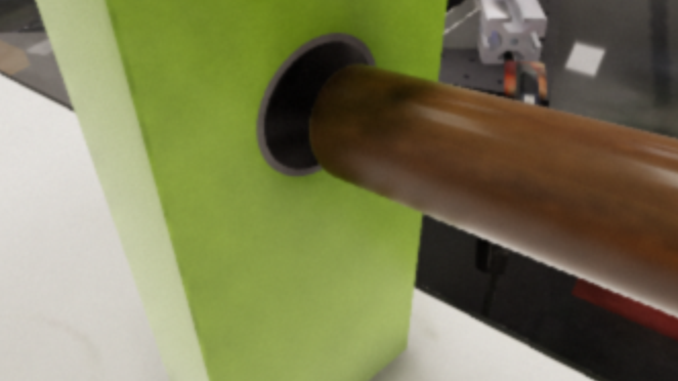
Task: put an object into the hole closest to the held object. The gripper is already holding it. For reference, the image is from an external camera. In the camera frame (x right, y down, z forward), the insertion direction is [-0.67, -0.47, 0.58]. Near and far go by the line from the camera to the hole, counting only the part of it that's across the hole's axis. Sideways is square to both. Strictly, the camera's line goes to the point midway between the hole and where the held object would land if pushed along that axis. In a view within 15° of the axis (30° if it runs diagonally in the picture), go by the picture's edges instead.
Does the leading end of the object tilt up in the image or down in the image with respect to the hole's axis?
down

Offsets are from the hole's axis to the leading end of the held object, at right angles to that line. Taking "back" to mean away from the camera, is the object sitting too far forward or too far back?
too far back

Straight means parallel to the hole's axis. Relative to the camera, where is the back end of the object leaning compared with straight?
Toward the camera

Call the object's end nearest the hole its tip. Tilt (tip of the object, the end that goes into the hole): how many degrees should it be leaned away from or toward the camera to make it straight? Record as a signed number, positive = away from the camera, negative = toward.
-6°

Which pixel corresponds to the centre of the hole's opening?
(321, 108)

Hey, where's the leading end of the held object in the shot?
(343, 118)

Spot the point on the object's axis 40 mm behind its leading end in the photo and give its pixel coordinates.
(621, 211)

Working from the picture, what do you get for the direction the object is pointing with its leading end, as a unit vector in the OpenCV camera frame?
[-0.72, -0.25, 0.64]

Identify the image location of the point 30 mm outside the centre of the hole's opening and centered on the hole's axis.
(483, 220)

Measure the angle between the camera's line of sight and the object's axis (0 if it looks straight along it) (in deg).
47 degrees

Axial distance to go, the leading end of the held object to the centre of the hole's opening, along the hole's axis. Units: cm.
0.33 cm

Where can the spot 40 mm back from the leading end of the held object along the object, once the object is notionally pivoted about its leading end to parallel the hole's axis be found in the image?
(590, 289)
